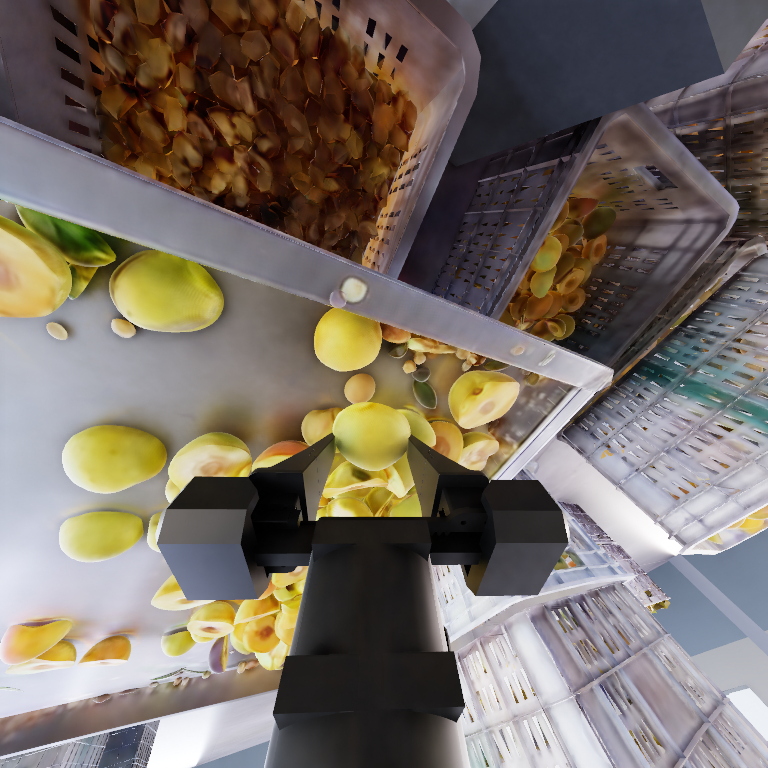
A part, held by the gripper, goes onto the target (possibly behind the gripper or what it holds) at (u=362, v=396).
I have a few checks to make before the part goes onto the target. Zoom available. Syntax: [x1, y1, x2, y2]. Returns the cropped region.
[310, 350, 420, 460]
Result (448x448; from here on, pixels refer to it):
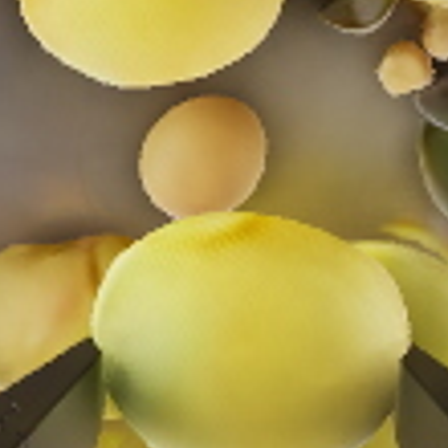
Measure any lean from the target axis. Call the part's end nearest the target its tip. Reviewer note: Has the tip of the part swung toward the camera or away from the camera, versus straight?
The tip has swung 10° away from the camera.
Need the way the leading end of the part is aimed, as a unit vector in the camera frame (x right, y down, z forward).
[-0.04, -0.44, 0.90]
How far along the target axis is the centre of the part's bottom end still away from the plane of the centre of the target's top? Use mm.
41.7 mm
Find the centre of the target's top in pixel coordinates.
(212, 188)
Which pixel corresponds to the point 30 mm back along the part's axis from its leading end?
(248, 437)
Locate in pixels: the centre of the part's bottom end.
(249, 333)
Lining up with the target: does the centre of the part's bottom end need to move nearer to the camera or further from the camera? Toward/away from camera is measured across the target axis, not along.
Nearer
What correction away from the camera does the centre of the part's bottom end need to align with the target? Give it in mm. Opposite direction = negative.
-6.8
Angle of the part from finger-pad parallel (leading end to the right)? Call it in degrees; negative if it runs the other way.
0
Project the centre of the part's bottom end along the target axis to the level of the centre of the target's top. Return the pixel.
(215, 211)
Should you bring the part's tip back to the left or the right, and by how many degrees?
The left, 10°
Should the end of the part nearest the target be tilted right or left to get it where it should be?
left
